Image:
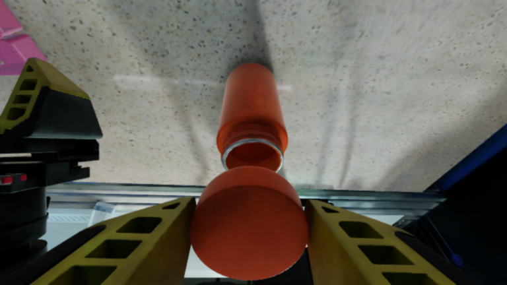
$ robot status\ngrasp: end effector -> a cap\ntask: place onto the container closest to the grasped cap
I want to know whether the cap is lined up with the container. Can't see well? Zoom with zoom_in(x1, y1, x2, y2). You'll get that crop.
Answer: zoom_in(140, 55, 370, 285)
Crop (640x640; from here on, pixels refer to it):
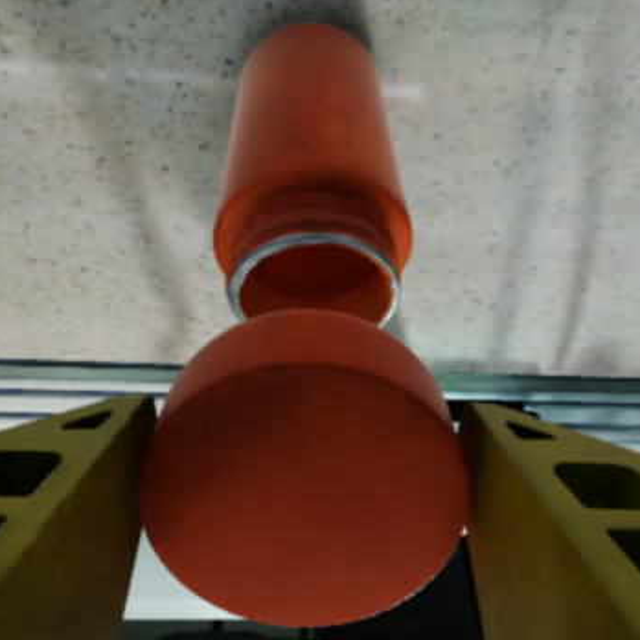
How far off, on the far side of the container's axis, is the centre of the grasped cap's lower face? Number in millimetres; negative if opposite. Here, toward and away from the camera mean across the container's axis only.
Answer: -5.6
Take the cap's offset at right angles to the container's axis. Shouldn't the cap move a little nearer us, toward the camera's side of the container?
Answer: No
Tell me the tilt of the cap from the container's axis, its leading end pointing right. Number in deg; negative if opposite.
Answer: 1
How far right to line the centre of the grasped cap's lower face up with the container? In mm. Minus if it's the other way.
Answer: 2.1
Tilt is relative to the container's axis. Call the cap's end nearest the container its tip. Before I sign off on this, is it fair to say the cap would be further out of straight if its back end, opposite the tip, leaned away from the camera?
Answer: No
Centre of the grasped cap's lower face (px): (305, 431)
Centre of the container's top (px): (314, 299)
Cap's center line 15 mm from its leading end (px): (304, 493)
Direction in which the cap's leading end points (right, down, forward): [-0.01, -0.32, 0.95]
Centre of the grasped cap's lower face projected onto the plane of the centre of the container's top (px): (305, 284)
